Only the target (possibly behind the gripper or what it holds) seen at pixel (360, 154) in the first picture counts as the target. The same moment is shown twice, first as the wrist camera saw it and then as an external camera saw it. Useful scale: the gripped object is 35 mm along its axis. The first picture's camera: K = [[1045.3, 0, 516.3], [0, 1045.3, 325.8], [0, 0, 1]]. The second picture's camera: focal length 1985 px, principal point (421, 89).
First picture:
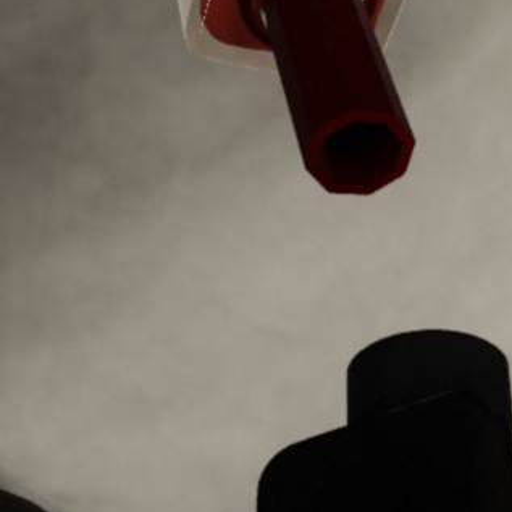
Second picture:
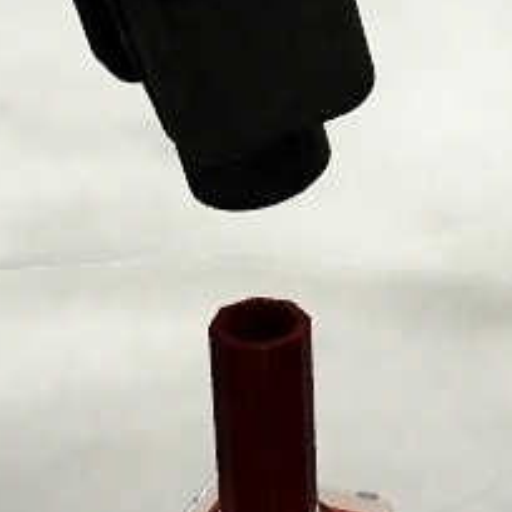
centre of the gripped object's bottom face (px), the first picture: (428, 370)
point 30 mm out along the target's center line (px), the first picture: (426, 356)
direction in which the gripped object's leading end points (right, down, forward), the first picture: [-0.09, -0.85, 0.53]
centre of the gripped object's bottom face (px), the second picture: (260, 168)
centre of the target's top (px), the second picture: (259, 322)
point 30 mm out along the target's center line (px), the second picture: (249, 104)
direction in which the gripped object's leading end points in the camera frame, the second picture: [0.20, 0.82, 0.53]
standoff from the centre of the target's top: 2.6 cm
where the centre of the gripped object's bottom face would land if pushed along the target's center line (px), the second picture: (269, 357)
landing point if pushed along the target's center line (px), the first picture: (374, 205)

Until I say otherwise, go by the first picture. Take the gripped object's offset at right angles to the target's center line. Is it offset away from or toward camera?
Away

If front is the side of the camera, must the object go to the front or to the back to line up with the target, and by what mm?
To the front, 8 mm.

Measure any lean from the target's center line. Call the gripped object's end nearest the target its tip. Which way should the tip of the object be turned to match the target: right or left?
Left

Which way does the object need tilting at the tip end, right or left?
Left

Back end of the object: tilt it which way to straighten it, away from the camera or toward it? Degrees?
Toward the camera, 5°

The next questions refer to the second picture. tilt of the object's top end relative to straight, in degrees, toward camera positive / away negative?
+7°

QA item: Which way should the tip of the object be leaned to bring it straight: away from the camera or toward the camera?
The tip should be leaned 7° toward the camera.

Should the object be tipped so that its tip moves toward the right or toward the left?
Its tip should move toward the left.

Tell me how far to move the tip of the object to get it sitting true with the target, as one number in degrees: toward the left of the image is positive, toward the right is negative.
12°
